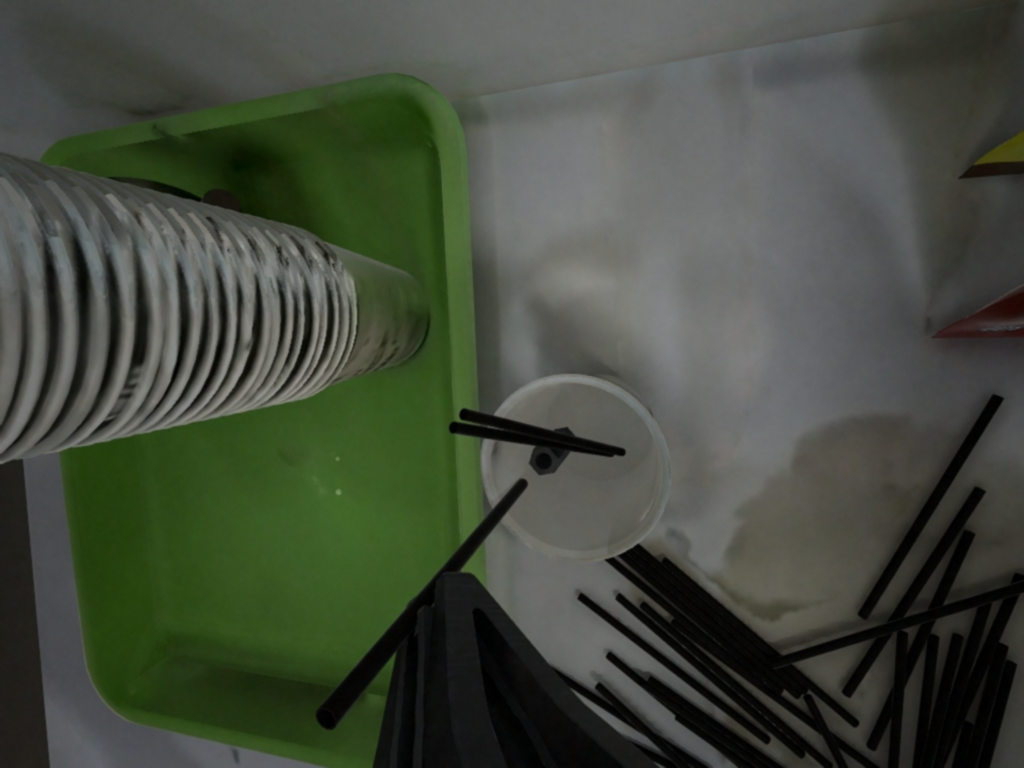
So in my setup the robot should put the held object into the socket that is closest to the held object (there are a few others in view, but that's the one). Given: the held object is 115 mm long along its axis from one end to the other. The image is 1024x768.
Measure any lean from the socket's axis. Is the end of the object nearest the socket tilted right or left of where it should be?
right
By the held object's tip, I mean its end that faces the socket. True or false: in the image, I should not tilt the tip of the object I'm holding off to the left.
False
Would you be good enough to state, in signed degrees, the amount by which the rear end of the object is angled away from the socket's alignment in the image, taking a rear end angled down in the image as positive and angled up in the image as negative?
+3.7°
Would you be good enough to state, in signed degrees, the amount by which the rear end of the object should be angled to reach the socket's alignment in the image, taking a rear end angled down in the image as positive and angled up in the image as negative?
-3.7°
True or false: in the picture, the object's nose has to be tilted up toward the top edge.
False
